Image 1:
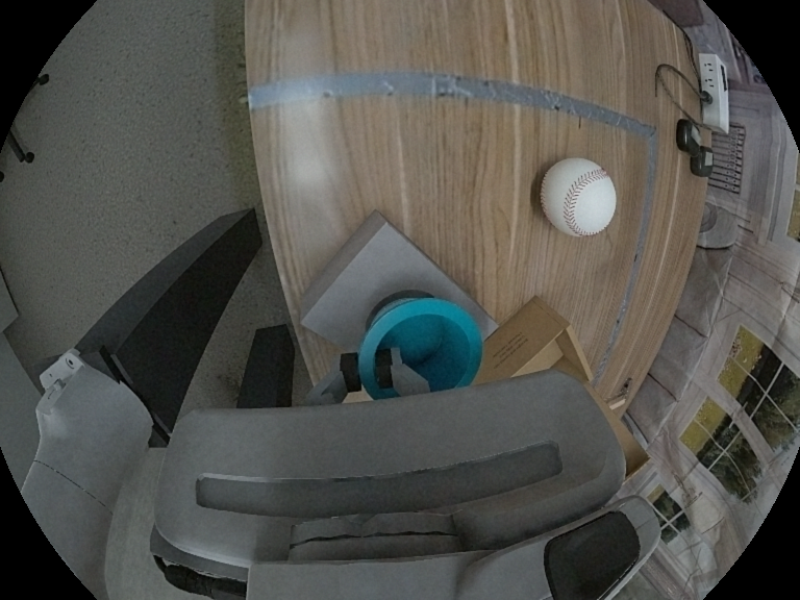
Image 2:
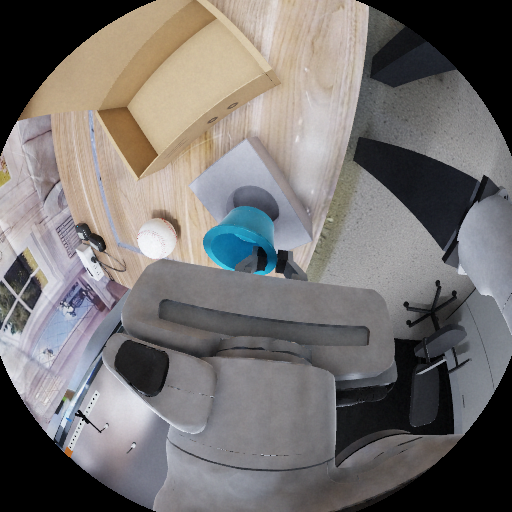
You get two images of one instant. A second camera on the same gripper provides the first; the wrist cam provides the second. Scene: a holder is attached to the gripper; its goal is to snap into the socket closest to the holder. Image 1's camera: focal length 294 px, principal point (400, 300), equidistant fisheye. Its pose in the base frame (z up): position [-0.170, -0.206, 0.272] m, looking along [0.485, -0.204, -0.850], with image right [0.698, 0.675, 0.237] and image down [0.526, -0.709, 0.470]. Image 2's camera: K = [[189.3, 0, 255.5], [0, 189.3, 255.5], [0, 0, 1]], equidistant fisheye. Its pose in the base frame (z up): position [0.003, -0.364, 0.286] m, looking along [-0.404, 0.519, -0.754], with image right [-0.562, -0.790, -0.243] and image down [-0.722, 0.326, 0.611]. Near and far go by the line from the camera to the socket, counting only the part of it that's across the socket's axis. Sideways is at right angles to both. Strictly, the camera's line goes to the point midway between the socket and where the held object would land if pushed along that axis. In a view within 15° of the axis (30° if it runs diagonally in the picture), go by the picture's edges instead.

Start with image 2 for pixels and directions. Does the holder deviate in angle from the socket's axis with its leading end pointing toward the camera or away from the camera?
Toward
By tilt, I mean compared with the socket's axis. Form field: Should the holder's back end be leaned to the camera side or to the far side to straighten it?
The back end should be leaned 12° to the camera side.
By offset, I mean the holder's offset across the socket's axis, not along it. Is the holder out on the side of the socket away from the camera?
Yes
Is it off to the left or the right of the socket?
right
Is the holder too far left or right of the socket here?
right
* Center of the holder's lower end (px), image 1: (407, 334)
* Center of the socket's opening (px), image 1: (406, 327)
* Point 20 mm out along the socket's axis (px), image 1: (413, 342)
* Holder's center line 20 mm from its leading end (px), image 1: (414, 346)
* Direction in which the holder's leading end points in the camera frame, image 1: [-0.20, -0.26, 0.94]
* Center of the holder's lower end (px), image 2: (250, 225)
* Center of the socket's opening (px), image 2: (251, 211)
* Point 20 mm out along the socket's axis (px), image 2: (247, 219)
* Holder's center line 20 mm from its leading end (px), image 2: (245, 238)
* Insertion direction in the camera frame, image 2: [0.24, -0.61, 0.75]
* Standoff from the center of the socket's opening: 19.5 mm
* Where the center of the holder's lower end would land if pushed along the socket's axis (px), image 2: (254, 217)
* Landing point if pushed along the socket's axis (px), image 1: (400, 320)
